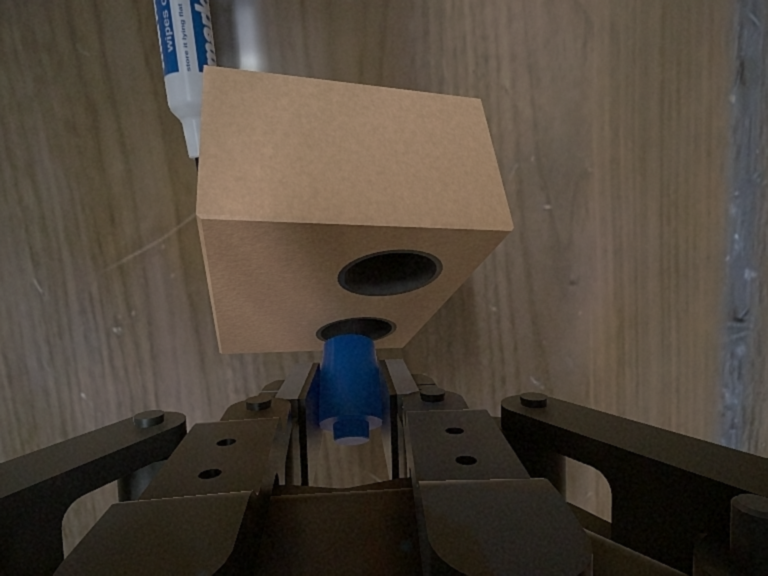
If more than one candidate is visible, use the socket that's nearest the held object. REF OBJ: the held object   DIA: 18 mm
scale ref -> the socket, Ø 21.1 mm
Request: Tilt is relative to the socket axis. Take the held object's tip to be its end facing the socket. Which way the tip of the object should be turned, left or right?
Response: It should be turned to the left.

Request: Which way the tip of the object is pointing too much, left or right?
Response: It points too much to the right.

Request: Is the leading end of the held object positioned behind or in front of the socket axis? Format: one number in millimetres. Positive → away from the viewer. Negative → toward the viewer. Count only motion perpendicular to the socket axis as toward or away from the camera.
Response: 4

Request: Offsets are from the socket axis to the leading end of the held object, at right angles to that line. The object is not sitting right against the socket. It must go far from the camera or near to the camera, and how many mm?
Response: Near to the camera, by 4 mm.

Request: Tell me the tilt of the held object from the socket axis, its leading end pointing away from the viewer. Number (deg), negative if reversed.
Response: 7

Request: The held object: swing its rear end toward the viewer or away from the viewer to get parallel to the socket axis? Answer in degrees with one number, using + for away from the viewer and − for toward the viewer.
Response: 7
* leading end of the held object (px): [349, 344]
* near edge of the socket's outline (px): [355, 319]
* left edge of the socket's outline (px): [320, 335]
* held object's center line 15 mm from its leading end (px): [350, 393]
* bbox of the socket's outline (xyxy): [320, 318, 391, 343]
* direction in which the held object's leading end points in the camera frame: [-0.06, -0.85, 0.52]
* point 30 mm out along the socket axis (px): [366, 436]
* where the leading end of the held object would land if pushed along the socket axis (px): [348, 336]
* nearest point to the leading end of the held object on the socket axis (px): [357, 340]
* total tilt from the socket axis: 8°
